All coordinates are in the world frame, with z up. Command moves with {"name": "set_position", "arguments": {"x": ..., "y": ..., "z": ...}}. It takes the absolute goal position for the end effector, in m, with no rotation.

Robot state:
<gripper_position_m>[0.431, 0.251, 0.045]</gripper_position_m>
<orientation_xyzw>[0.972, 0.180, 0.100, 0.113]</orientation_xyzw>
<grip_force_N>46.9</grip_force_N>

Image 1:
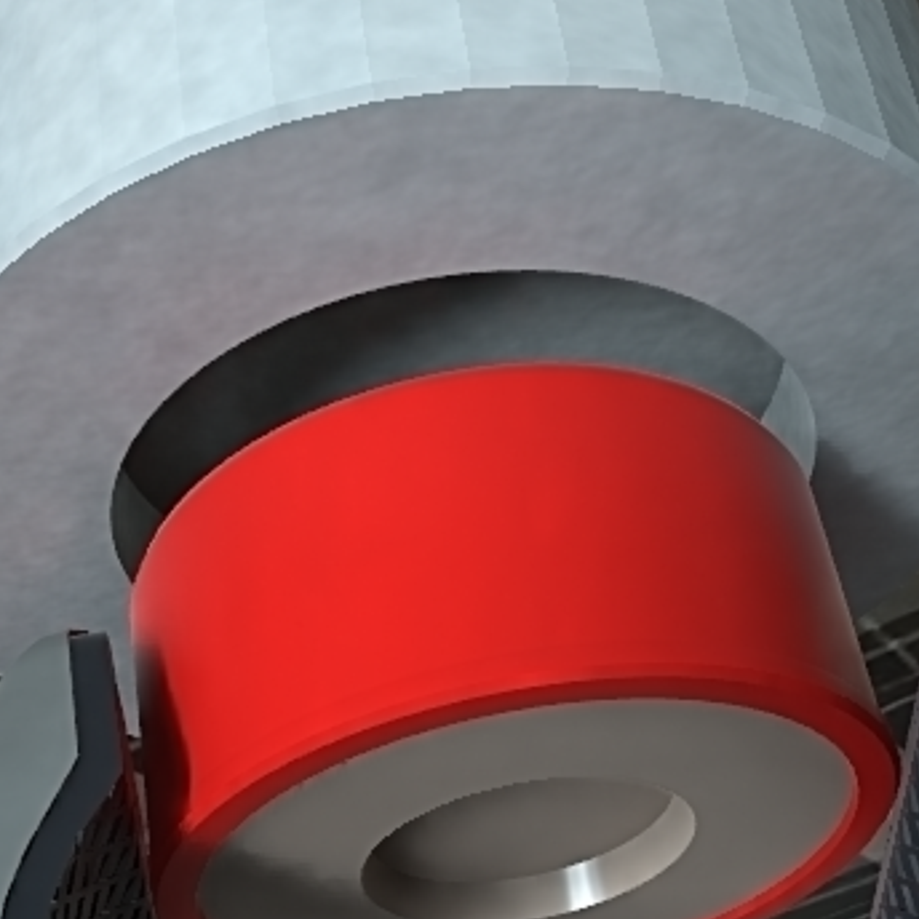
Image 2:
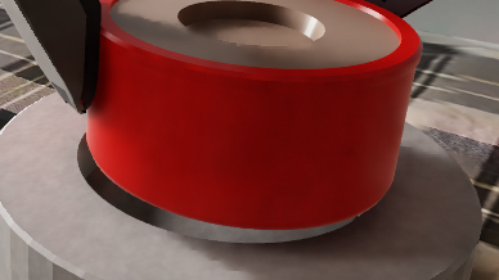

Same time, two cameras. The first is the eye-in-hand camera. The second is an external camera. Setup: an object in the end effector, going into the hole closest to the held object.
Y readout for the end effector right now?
0.251 m

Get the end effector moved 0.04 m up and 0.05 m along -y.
{"name": "set_position", "arguments": {"x": 0.431, "y": 0.201, "z": 0.085}}
